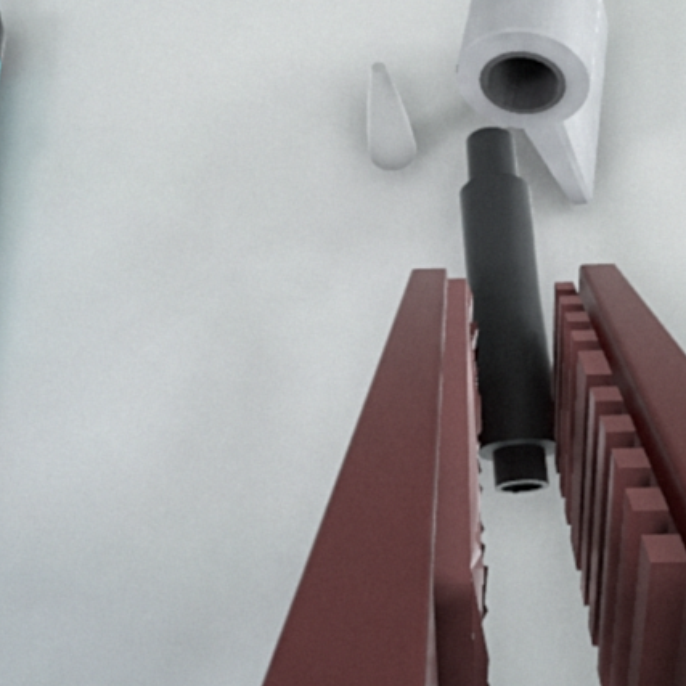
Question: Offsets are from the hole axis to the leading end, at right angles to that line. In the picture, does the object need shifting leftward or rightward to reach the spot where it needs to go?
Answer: It needs shifting rightward.
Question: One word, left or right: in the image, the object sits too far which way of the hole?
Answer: left
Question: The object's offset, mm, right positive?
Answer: -3 mm
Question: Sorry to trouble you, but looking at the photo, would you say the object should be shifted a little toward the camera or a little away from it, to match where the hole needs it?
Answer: toward
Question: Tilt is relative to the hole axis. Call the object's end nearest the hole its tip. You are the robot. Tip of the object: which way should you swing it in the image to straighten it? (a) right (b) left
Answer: a
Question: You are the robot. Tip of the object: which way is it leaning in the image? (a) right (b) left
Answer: b
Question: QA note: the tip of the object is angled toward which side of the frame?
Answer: Left
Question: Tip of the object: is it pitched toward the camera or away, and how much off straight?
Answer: Away, 3°
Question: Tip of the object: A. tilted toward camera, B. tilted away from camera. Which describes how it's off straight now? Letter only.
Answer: B
